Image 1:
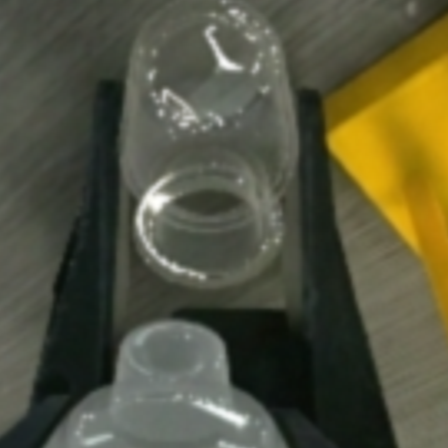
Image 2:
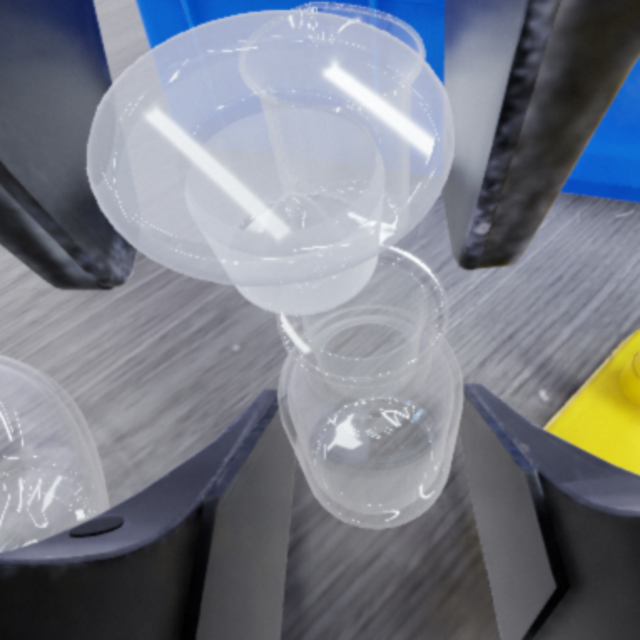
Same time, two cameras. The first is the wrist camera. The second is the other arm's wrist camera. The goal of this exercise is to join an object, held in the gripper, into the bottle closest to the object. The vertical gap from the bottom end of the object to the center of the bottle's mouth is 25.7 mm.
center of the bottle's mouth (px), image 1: (208, 235)
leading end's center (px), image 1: (173, 352)
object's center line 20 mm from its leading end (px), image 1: (170, 439)
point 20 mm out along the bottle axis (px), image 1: (209, 299)
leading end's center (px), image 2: (303, 250)
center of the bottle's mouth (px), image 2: (362, 304)
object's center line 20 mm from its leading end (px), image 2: (275, 134)
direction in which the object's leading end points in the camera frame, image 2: [0.00, 0.46, 0.89]
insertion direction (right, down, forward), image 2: [0.02, 0.53, 0.85]
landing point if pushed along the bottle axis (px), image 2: (325, 349)
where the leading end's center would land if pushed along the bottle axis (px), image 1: (176, 268)
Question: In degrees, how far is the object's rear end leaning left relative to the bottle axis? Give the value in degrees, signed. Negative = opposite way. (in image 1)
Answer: 0
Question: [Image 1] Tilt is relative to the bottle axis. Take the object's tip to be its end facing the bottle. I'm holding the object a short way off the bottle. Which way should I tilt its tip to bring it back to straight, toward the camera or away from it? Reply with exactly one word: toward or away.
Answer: away
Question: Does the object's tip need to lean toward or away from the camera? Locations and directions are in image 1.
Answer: It needs to lean away from the camera.
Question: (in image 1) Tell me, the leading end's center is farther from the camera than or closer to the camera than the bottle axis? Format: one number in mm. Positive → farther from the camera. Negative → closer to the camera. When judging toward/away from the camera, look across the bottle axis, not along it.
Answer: +9.7
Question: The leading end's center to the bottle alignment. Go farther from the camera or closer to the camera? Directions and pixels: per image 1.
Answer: closer
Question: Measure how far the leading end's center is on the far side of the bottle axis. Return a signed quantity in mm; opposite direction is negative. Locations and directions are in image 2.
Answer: -8.9
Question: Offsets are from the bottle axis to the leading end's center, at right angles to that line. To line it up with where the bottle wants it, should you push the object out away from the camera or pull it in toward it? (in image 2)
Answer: Push out
